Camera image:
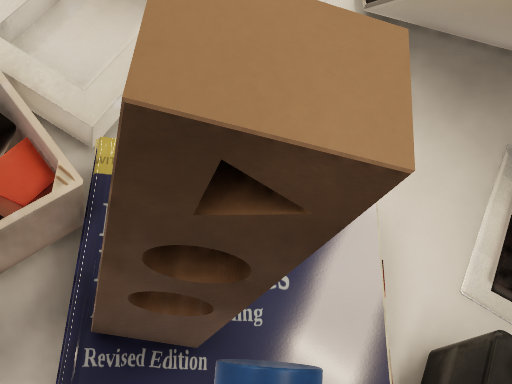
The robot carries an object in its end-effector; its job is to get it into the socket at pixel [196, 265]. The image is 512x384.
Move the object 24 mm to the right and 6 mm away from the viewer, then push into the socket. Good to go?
No. That move goes the wrong way. Tilt the object's tail end 13 deg toward the viewer, pivoting on its leading end. Move the object 24 mm to the left and 6 mm away from the viewer. Then slide it straight in.
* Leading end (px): [269, 363]
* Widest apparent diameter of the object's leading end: 107 px
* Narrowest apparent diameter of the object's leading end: 7 px
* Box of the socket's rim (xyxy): [141, 245, 251, 283]
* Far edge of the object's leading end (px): [265, 360]
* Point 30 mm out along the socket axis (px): [181, 366]
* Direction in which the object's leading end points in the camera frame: [0.07, -0.97, 0.25]
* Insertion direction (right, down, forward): [0.09, -0.89, 0.45]
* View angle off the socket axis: 72 deg
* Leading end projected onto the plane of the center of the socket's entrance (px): [276, 268]
